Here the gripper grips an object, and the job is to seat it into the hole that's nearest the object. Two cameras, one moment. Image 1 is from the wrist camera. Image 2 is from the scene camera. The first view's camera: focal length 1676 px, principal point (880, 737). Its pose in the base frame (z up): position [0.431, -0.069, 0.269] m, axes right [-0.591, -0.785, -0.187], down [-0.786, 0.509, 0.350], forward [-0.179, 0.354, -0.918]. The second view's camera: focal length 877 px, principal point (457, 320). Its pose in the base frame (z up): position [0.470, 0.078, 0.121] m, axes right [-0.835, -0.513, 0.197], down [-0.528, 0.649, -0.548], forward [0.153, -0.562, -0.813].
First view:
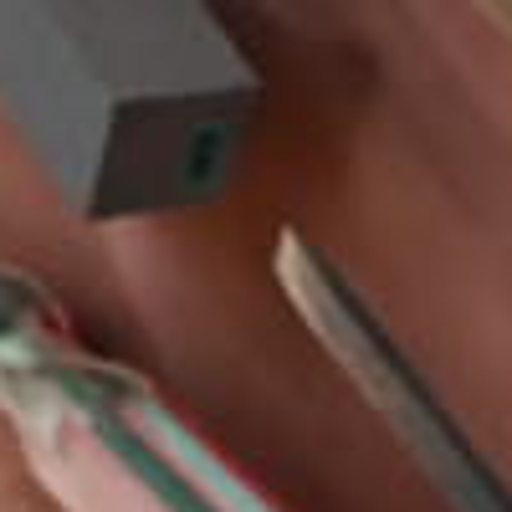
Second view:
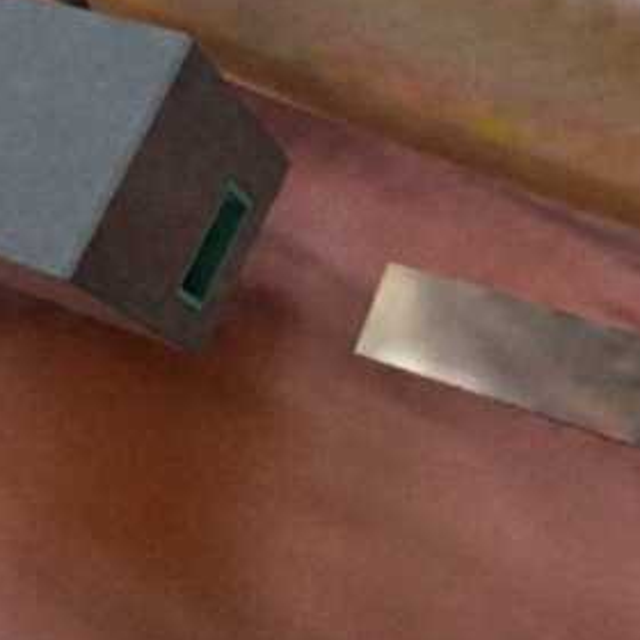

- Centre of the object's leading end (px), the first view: (282, 246)
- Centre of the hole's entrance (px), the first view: (201, 157)
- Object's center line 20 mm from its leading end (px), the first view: (371, 360)
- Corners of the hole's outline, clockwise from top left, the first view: (195, 131), (223, 127), (206, 182), (179, 186)
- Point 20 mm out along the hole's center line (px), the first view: (285, 273)
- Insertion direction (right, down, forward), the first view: [-0.60, -0.79, 0.11]
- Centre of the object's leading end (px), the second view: (372, 307)
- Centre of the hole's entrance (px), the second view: (215, 246)
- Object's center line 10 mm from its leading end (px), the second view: (478, 340)
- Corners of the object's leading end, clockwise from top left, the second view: (388, 261), (391, 264), (357, 354), (353, 352)
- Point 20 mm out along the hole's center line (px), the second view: (411, 309)
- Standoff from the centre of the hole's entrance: 16 mm
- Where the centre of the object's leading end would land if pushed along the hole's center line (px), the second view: (226, 259)
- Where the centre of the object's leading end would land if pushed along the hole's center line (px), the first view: (216, 156)

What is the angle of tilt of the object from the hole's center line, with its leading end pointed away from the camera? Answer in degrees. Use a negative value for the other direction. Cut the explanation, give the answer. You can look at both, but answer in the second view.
-2

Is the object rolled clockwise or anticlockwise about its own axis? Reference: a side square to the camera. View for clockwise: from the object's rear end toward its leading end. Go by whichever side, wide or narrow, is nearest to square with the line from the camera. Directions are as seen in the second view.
Clockwise

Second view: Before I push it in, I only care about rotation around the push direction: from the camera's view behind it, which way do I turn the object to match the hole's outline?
Clockwise

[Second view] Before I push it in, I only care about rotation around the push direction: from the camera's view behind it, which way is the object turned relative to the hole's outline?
Counterclockwise

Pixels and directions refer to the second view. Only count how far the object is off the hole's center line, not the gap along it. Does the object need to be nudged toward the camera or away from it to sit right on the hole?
Toward it

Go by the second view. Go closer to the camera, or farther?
Closer.

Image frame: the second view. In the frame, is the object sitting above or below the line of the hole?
Below

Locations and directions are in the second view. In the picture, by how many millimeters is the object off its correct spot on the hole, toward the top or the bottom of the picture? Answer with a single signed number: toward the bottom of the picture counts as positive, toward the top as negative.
+1 mm

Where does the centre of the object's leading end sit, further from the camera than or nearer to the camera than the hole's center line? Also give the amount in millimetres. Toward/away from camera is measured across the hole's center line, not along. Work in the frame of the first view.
Further, 2 mm

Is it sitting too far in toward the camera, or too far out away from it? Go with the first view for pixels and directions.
Too far out away from it
